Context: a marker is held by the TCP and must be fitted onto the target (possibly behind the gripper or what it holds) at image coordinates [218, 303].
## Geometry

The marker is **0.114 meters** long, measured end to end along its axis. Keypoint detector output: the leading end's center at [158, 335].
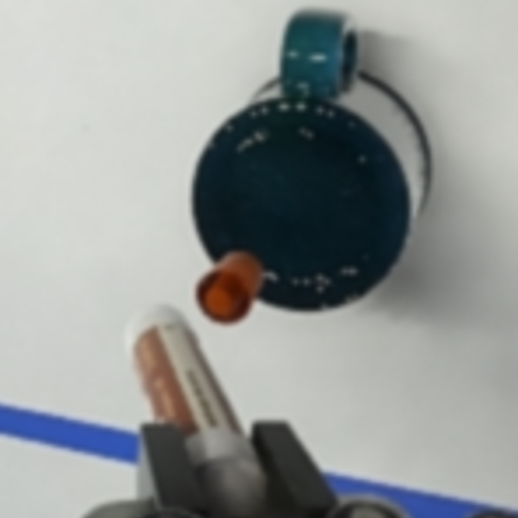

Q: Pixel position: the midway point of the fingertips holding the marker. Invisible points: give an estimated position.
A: [210, 470]
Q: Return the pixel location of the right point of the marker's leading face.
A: [190, 337]
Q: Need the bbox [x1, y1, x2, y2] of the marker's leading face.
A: [125, 303, 190, 366]
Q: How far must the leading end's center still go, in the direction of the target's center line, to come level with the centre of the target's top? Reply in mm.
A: 34 mm
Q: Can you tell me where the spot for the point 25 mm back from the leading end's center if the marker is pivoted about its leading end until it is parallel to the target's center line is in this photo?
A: [125, 374]
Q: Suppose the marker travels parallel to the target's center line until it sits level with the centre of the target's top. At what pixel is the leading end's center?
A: [194, 292]
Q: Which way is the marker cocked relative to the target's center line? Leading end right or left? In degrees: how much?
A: 26° left
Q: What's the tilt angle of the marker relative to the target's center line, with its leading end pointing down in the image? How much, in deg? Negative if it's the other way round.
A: 7
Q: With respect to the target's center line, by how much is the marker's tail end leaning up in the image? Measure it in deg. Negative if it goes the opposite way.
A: 7
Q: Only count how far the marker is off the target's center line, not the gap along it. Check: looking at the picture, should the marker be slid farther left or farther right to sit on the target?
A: Farther right
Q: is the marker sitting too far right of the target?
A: no
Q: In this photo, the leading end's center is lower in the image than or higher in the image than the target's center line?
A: higher
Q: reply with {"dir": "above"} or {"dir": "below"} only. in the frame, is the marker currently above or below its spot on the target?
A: {"dir": "above"}
